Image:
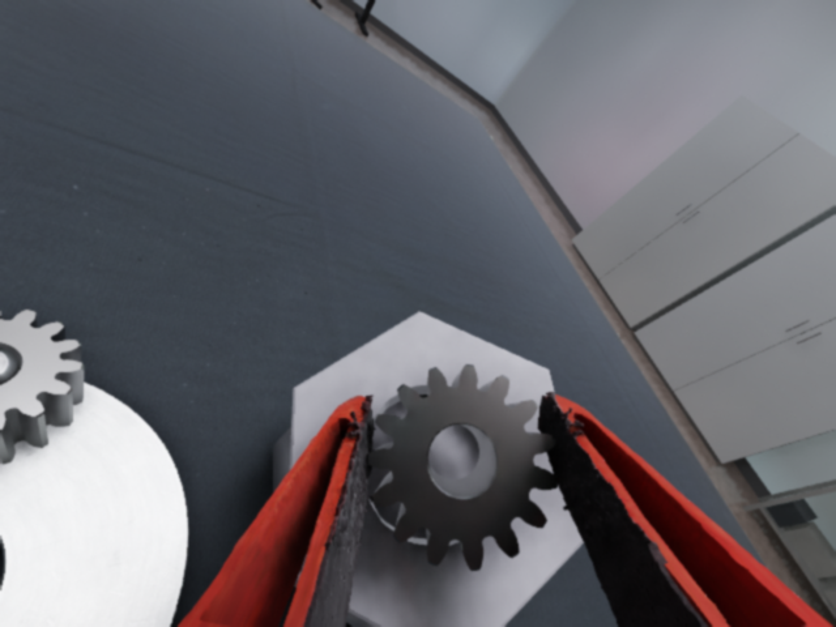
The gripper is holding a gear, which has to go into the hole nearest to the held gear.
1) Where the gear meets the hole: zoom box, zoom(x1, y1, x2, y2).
zoom(260, 277, 610, 627)
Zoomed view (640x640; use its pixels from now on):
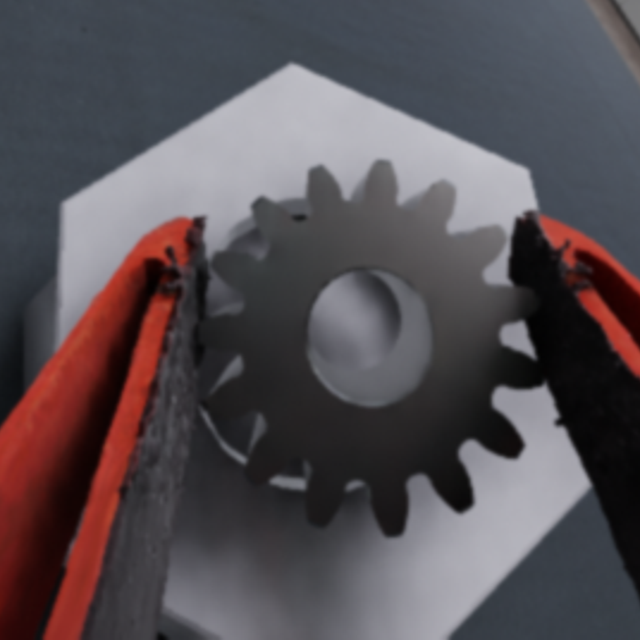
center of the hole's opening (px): (322, 331)
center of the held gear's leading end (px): (352, 318)
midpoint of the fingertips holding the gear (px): (355, 273)
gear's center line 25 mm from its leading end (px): (369, 334)
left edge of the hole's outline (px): (182, 330)
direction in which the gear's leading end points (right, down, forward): [0.01, 0.28, 0.96]
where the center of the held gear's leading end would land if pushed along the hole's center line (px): (346, 321)
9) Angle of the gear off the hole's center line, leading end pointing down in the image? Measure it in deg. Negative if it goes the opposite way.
-9
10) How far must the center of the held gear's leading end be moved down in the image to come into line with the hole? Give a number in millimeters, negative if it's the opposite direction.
1.6
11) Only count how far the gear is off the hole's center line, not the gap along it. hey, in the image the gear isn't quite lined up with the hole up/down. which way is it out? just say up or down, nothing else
up
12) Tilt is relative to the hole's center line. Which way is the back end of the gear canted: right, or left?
It's canted left.
